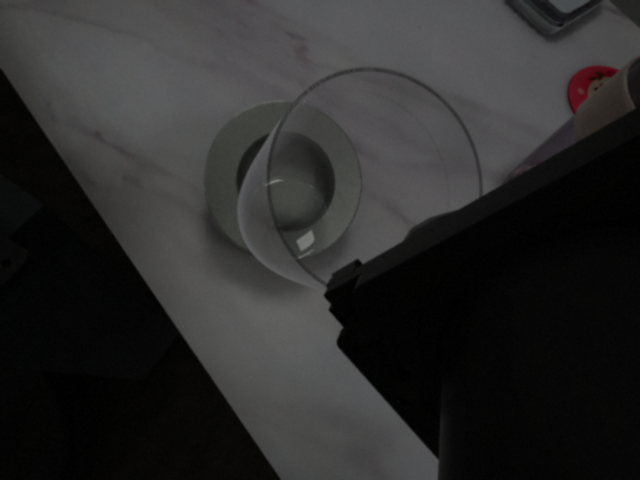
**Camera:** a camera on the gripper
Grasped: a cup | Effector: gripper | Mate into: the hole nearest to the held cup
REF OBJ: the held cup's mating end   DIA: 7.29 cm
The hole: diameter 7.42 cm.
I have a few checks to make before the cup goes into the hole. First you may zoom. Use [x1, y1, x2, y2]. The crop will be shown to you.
[170, 70, 440, 340]
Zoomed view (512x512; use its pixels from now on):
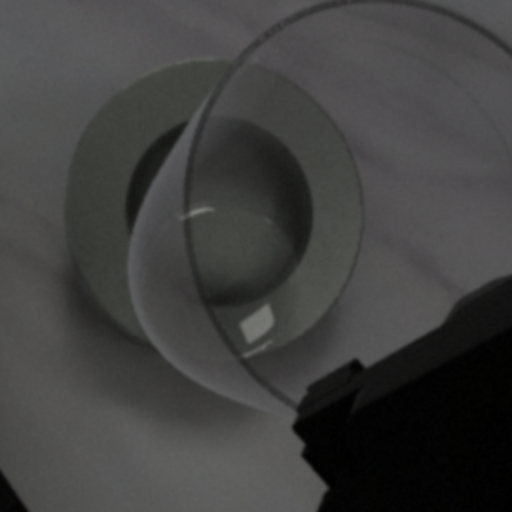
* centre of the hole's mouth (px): (222, 212)
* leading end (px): (221, 281)
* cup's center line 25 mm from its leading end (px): (237, 275)
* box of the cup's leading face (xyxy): [138, 199, 299, 363]
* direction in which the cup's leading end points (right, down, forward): [-0.30, 0.03, 0.95]
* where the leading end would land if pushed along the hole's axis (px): (217, 281)

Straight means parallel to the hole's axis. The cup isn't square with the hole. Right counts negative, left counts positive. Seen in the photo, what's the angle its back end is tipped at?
-2°

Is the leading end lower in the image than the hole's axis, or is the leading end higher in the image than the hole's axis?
lower

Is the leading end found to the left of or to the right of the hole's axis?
left

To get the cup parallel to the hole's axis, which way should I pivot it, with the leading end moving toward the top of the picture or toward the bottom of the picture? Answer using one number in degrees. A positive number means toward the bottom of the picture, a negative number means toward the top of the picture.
-6

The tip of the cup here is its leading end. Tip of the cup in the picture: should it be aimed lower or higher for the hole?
higher
